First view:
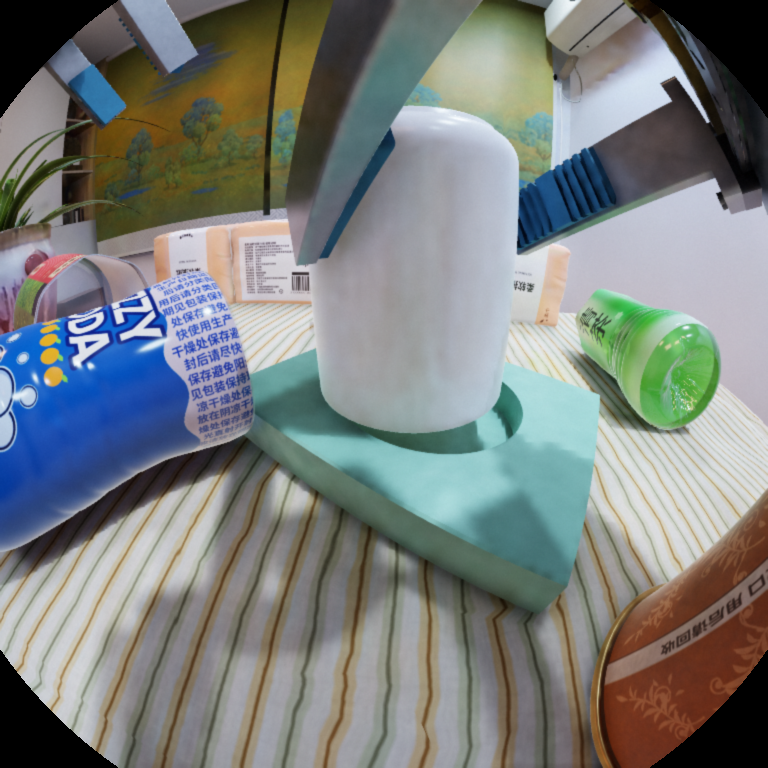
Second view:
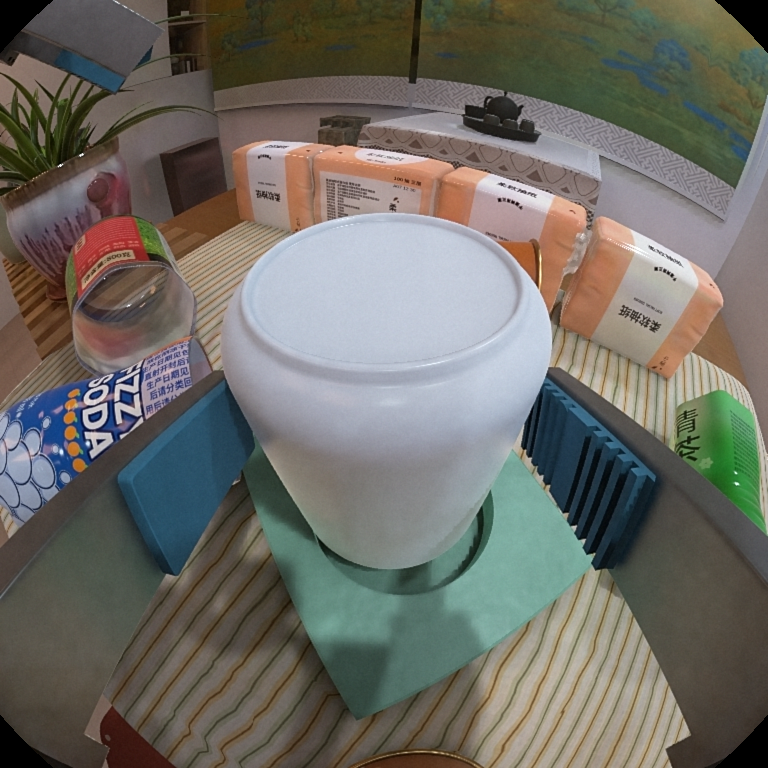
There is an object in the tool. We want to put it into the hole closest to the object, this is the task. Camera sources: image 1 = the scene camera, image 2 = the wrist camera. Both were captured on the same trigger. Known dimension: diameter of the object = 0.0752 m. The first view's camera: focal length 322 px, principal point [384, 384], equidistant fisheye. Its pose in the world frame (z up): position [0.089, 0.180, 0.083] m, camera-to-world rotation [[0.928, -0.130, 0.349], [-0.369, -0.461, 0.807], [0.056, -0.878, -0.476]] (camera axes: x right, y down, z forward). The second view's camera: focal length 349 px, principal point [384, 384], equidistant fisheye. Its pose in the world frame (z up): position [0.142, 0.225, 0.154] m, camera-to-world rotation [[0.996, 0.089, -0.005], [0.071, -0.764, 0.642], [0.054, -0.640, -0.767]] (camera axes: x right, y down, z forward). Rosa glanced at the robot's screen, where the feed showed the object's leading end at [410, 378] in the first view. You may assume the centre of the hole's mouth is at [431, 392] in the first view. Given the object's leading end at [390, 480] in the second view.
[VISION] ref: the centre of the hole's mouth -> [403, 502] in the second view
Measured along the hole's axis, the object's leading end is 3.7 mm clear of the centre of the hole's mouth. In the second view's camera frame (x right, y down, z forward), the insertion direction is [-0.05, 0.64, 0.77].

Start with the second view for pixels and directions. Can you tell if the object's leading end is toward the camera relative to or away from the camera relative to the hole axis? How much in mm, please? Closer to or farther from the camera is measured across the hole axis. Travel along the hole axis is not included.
6.8 mm away

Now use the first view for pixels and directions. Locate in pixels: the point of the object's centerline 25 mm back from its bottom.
[411, 321]

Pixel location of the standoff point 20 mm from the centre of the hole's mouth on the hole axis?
[438, 348]

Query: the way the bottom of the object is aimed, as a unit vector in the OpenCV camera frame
[0.02, 0.87, 0.50]

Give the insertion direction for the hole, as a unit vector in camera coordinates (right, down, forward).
[-0.06, 0.88, 0.48]

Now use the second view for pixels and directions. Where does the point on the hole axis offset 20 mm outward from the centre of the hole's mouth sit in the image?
[409, 482]

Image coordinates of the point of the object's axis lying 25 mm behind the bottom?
[389, 450]

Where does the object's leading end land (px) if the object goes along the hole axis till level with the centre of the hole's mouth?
[389, 483]

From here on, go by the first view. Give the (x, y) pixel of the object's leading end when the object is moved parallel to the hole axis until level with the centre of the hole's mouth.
[410, 386]

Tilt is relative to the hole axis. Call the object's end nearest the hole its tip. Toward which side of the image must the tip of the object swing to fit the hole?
Left

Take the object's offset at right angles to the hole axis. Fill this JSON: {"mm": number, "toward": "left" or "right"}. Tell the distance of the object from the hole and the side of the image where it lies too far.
{"mm": 9.5, "toward": "left"}
